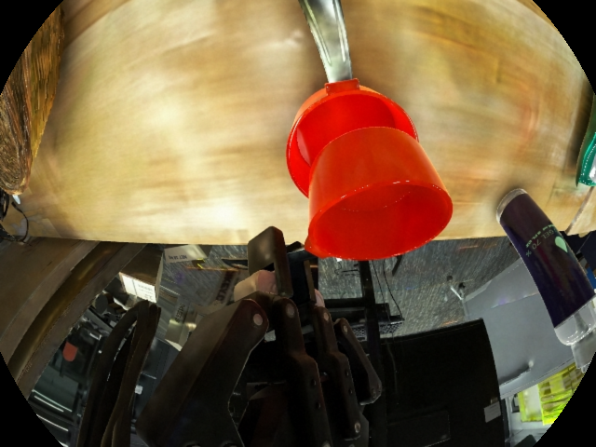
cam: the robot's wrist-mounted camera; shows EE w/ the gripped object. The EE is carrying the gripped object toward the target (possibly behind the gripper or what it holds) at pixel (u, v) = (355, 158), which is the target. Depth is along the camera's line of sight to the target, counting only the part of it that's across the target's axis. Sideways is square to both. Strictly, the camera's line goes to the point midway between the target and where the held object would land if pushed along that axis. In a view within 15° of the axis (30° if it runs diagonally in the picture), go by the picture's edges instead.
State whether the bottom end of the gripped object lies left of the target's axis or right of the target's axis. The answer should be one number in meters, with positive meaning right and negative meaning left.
+0.0036

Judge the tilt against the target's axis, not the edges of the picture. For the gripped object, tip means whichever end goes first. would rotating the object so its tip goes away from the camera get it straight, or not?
yes

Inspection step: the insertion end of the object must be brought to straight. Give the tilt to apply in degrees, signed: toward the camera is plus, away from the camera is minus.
-14.7°

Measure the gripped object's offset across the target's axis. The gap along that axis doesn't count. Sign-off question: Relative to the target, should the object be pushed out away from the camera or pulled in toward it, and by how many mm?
In toward the camera, 5.2 mm

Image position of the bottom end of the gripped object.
(369, 174)

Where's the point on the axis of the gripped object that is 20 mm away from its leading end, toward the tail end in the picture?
(377, 207)

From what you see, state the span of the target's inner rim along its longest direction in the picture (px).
126

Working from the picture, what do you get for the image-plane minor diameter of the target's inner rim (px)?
114

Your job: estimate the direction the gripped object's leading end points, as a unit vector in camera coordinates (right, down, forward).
[0.00, -0.85, 0.53]

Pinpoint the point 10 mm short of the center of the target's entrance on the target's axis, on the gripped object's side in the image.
(358, 168)

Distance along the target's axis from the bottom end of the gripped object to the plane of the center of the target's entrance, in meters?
0.0110 m

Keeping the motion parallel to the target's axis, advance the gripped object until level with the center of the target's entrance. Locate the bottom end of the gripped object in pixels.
(364, 164)

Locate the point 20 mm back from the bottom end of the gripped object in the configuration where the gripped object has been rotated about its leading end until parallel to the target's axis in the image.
(378, 198)
